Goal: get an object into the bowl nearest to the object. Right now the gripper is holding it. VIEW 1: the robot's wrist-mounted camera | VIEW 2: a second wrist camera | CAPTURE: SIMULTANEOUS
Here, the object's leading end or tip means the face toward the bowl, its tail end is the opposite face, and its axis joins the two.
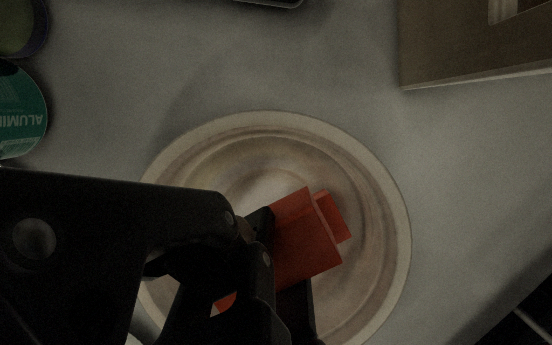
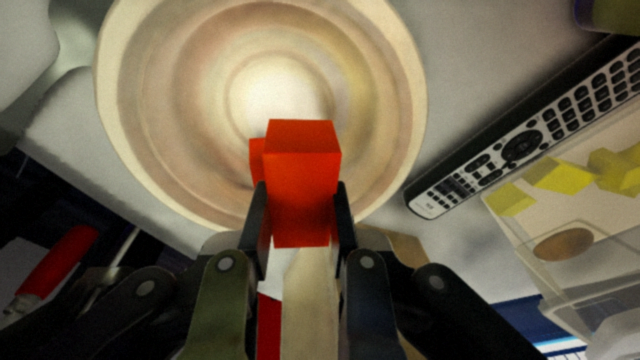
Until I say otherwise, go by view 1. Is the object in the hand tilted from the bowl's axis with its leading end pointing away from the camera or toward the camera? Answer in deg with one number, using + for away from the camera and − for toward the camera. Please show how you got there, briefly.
If it were straight, the object would be seen about 24° from end-on
It's seen about 25° from end-on
Its tail end leans 25 - 24 = 1° away from the camera, so its leading end points toward the camera
Answer: -1

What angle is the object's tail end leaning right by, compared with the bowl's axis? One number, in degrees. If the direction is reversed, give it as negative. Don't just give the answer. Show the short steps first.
Leading end at (268, 234)
10 mm back along its center line: (267, 243)
If it were straight, that would be at (267, 243)
The difference has a component of 0.1 px left
At about 2.05 px/mm, that's 0.1 / 2.05 = 0.0 mm
Its tail end leans asin(0.0 / 10) = 0° that way
Answer: 0

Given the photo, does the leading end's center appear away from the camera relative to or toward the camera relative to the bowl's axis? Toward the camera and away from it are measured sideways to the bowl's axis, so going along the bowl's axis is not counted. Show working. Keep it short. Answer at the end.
View 1: leading end at (268, 234), bowl at (265, 256)
View 2: leading end at (301, 170), bowl at (280, 155)
Let g be the gap along the axis, d the offset away from view 1's camera, and s the offset to the right in view 1
s ≈ 0.4 mm
In view 1 it looks -11.0 mm out along the axis: 0.48 g + 0.88 d = -11.0
In view 2 it looks 6.8 mm out along the axis: 0.56 g - 0.39 d + 0.73 s = 6.8
Solving: g = 2.1 mm, d = -13.7 mm
Answer: toward
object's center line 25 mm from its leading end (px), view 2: (302, 203)
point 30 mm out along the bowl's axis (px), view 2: (277, 196)
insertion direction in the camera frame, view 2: [-0.10, -0.65, 0.76]
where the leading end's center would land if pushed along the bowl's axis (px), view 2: (300, 168)
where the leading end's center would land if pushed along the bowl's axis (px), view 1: (269, 233)

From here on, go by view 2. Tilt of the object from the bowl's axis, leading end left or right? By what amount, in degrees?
right, 1°
